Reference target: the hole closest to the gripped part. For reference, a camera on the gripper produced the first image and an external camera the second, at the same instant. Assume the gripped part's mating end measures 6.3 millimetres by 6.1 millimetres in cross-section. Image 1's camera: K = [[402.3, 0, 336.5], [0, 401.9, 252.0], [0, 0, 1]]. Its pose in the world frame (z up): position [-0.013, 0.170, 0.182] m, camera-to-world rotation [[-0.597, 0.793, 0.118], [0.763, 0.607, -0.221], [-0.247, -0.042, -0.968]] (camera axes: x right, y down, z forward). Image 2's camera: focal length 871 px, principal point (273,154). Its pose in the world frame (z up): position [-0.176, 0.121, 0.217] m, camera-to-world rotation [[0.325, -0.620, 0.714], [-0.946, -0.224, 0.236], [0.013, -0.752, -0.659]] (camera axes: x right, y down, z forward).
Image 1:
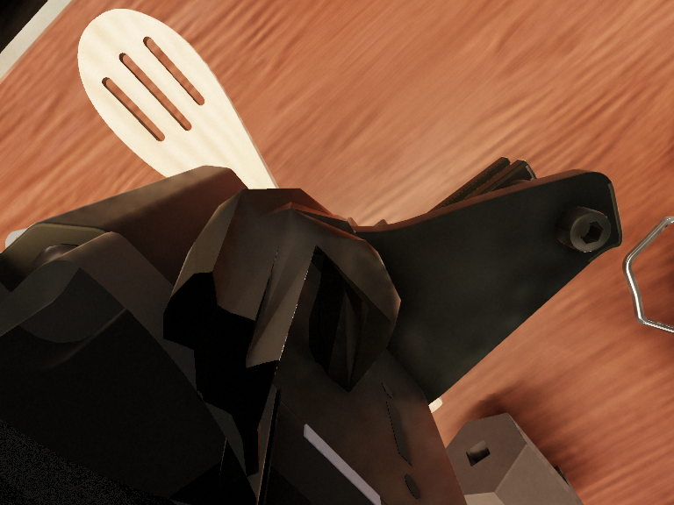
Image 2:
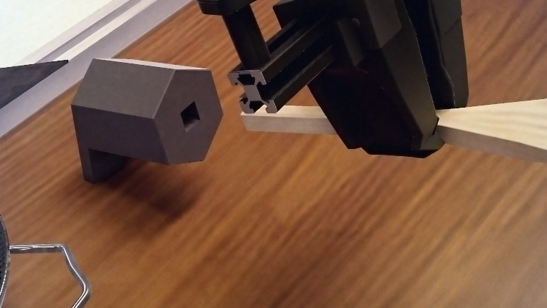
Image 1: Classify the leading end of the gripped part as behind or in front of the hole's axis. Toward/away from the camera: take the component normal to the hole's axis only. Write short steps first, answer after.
Image 1: leading end at (434,404), hole at (477,452)
Image 2: leading end at (247,117), hole at (190,116)
Let g be the gap along the axis, d the offset away from image 1's camera, and s the offset to the right in image 1
s ≈ -0.5 mm
In image 1 it looks 18.0 mm out along the axis: 0.81 g + 0.58 d = 18.0
In image 2 it looks -2.7 mm across the axis (down is positive): 0.63 d + 0.78 s = -2.7
Solving: g = 24.8 mm, d = -3.7 mm
Final answer: In front

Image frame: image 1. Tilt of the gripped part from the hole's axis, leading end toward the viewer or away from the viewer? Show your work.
Leading end at (434,404)
50 mm back along its center line: (334,294)
If it were straight, that would be at (334,288)
The difference has a component of 3.1 px toward the viewer
At about 0.48 px/mm, that's 3.1 / 0.48 = 6.5 mm
Its tail end leans asin(6.5 / 50) = 7° that way, so its leading end points away from the viewer
Final answer: Away
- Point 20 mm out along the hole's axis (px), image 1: (440,409)
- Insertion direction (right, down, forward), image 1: [0.64, 0.76, 0.08]
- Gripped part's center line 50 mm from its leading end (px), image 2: (383,120)
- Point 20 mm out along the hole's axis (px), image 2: (238,124)
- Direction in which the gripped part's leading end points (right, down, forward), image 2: [-0.78, -0.04, 0.63]
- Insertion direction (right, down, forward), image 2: [-0.82, -0.15, 0.56]
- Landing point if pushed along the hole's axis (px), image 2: (187,107)
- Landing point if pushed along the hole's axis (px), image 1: (481,459)

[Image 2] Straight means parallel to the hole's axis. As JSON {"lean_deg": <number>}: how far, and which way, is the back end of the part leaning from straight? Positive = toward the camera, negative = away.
{"lean_deg": 5}

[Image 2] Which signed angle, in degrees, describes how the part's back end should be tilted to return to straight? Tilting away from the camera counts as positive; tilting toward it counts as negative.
+5°

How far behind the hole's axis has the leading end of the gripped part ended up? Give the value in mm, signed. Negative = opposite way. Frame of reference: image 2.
-2.4

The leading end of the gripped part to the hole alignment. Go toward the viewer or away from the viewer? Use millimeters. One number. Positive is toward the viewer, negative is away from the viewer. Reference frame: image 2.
-2.4
